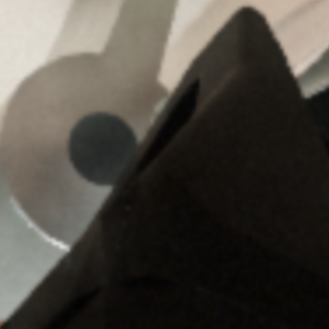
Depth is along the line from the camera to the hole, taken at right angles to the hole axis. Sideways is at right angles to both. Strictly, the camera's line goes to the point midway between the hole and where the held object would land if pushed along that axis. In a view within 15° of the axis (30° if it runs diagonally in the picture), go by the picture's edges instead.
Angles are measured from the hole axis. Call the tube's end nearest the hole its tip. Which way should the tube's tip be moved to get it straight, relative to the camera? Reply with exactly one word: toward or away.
toward

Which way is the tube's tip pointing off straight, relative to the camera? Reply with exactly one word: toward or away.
away

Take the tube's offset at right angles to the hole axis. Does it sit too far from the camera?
Yes.

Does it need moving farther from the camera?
No.

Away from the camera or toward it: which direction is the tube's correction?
Toward the camera.

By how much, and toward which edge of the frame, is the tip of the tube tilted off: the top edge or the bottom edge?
2.0° toward the top edge

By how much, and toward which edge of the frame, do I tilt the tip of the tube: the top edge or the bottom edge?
2.0° toward the bottom edge
